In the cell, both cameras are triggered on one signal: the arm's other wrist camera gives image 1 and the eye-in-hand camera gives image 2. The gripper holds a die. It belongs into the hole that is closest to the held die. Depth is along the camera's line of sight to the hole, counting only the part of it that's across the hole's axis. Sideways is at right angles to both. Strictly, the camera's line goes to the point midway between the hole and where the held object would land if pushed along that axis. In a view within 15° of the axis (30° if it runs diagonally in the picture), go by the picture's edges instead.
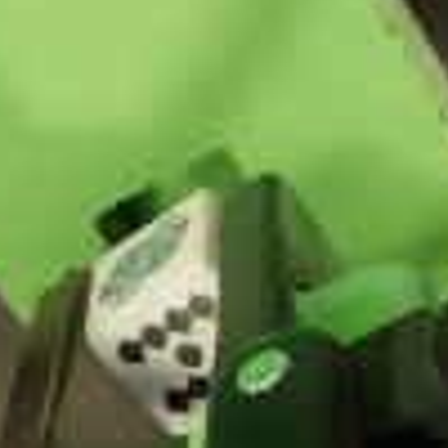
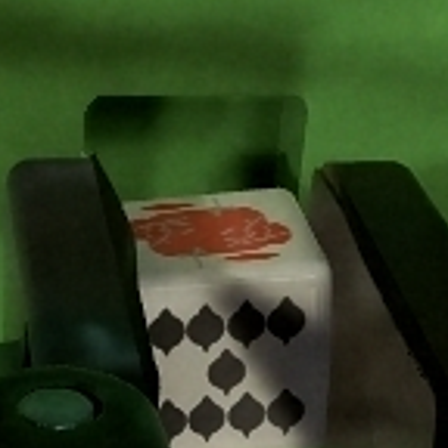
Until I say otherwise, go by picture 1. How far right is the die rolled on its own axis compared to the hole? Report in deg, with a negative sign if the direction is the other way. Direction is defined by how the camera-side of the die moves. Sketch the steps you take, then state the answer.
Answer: Across its leading end, its midline runs from (136, 310) to (253, 233)
Matched to the hole, that would run from (132, 305) to (257, 238)
So it's rolled about 5° left
Answer: -5

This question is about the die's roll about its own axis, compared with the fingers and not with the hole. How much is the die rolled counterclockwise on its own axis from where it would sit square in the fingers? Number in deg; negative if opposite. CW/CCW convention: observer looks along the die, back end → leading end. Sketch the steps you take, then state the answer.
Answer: Across its leading end, its midline runs from (136, 310) to (253, 233)
Square in the fingers, that would run from (132, 304) to (257, 239)
So it's rolled about 6° counterclockwise
Answer: 6

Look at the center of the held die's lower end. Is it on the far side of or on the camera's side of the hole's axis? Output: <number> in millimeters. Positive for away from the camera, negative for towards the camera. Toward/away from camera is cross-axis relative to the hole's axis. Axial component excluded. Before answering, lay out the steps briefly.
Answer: Picture 1: leading end at (193, 272), hole at (198, 242)
Picture 2: leading end at (191, 282), hole at (188, 198)
Let g be the gap along the axis, d the offset away from picture 1's camera, and s the offset to the right in picture 1
s ≈ -0.3 mm
In picture 1 it looks 3.2 mm out along the axis: 0.48 g + 0.88 d = 3.2
In picture 2 it looks 6.4 mm out along the axis: 0.42 g - 0.49 d - 0.76 s = 6.4
Solving: g = 11.6 mm, d = -2.7 mm
Answer: -2.7

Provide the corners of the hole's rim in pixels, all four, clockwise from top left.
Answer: (88, 220), (224, 144), (307, 265), (174, 335)

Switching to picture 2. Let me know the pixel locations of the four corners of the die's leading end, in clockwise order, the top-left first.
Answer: (87, 200), (292, 181), (292, 360), (96, 378)

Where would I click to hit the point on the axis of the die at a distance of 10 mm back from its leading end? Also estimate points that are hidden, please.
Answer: (211, 337)

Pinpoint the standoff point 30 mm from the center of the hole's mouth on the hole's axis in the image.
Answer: (249, 362)

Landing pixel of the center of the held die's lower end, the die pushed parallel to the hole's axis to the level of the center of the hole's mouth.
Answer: (171, 223)

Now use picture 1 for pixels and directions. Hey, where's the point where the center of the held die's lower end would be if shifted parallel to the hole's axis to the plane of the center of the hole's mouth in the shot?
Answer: (196, 222)

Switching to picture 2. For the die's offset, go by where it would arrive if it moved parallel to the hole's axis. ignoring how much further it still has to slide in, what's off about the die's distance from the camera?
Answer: it's too far

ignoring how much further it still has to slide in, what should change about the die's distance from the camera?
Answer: make it closer

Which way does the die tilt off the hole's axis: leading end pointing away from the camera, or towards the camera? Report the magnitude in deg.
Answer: 1° away
